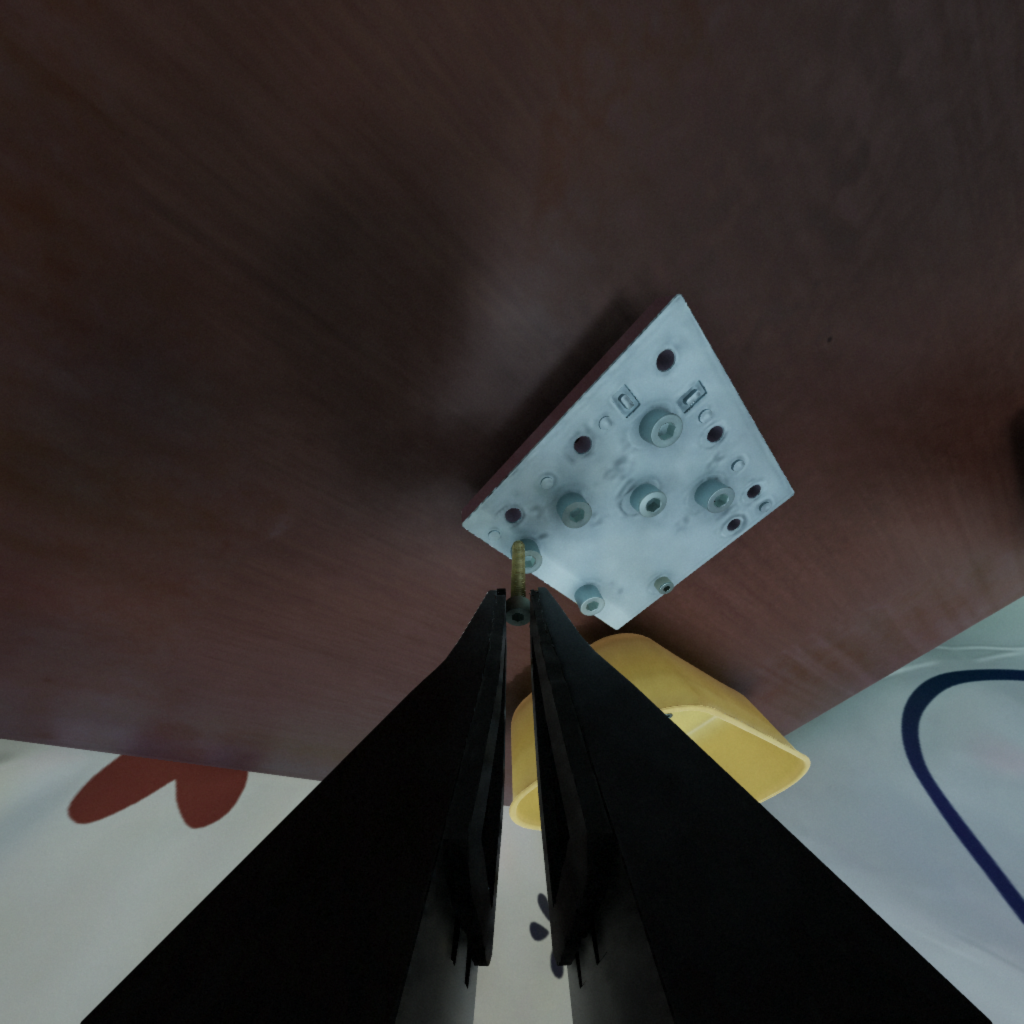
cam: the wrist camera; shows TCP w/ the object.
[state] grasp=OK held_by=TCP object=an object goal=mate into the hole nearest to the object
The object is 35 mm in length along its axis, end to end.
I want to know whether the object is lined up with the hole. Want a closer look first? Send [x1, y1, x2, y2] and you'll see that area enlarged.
[470, 490, 590, 610]
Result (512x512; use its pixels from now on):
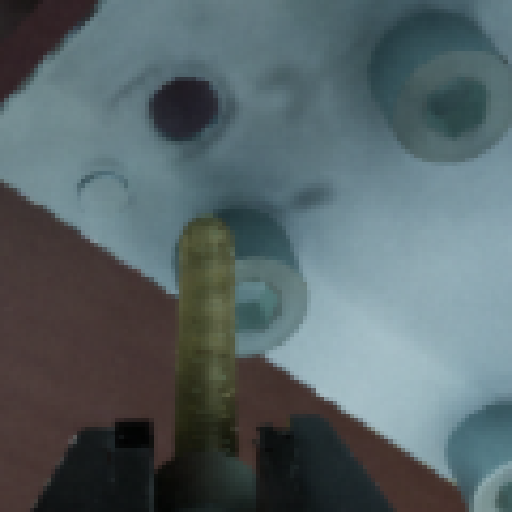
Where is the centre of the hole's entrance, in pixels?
(184, 108)
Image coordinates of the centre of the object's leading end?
(207, 229)
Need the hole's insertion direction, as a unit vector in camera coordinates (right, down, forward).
[-0.15, -0.48, 0.86]
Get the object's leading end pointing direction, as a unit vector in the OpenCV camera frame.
[0.02, -0.55, 0.84]
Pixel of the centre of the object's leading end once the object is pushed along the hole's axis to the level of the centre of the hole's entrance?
(189, 169)
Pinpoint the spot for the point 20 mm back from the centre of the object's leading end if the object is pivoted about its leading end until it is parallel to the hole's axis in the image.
(250, 373)
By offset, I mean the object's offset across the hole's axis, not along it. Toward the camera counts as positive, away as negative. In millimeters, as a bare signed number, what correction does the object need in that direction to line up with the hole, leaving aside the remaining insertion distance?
7
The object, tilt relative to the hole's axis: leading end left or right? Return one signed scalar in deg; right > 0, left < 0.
11
